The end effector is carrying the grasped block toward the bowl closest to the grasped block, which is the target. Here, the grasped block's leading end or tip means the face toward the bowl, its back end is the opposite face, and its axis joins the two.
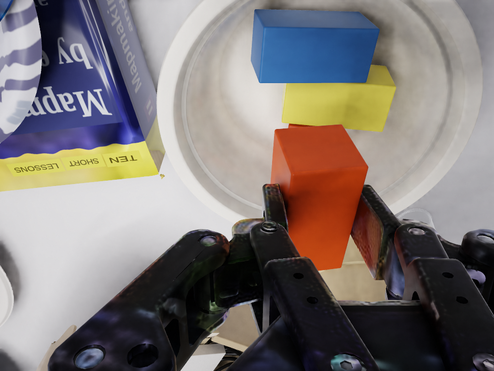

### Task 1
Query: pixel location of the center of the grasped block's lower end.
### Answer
(300, 180)
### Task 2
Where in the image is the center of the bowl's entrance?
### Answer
(315, 124)
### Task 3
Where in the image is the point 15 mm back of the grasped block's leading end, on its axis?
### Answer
(310, 203)
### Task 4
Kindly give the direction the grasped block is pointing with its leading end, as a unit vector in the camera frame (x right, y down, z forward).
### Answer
[-0.16, -0.65, 0.74]
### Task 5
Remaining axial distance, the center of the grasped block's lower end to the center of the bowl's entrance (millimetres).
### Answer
31.4 mm
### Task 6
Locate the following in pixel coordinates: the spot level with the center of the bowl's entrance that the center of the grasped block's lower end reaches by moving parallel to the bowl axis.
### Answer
(296, 143)
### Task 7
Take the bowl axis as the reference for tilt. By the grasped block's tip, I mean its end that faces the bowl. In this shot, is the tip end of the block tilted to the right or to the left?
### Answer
It's tilted to the left.
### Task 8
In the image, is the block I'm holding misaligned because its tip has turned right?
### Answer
No
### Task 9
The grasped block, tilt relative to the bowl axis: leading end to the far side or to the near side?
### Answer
Near side
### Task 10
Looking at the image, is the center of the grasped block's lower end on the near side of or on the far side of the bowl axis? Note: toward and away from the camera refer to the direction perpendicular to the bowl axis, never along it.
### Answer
Far side
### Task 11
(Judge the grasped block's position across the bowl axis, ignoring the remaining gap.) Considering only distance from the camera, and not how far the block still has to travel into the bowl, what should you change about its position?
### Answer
Move it closer to the camera
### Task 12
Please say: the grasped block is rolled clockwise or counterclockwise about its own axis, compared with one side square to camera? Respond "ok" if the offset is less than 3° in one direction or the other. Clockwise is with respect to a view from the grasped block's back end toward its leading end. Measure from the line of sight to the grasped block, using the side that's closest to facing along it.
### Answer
Clockwise
